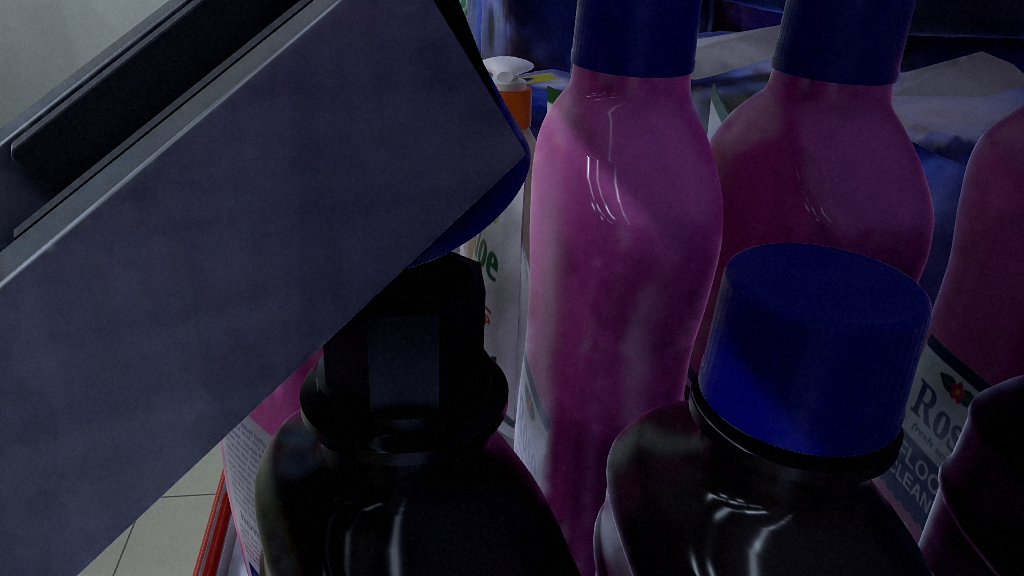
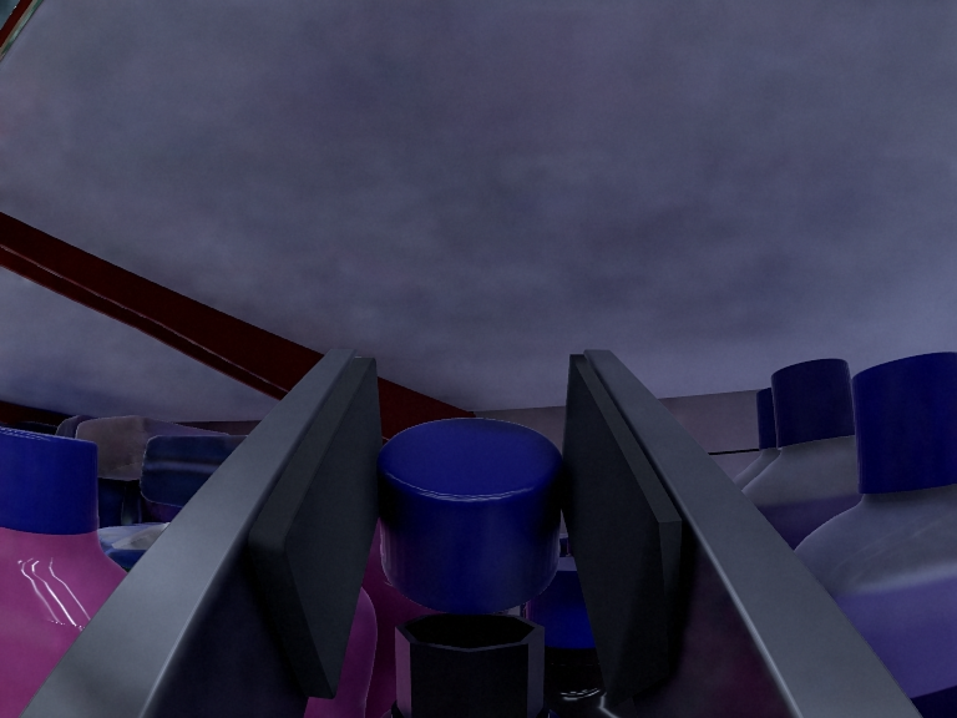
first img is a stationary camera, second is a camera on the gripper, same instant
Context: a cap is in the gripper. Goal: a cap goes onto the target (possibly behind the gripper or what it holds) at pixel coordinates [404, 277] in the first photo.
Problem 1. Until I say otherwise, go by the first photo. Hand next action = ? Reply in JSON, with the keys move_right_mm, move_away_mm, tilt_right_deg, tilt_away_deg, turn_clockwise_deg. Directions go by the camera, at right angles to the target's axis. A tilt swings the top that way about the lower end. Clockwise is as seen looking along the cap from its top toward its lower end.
{"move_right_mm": -3.6, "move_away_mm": -1.5, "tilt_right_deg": 28, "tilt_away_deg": 13, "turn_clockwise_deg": 0}
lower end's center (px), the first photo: (431, 193)
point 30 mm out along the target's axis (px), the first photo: (400, 49)
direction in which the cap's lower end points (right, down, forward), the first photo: [0.40, 0.67, 0.63]
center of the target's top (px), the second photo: (470, 628)
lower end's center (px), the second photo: (470, 554)
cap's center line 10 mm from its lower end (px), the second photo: (470, 503)
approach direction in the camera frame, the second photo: [0.00, 0.97, -0.26]
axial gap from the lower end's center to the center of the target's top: 11.5 mm
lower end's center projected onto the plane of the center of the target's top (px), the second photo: (470, 622)
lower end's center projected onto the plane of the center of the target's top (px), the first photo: (431, 272)

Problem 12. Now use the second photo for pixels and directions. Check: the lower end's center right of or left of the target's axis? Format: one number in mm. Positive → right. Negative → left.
0.0

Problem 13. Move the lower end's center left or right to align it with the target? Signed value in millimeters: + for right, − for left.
0.0
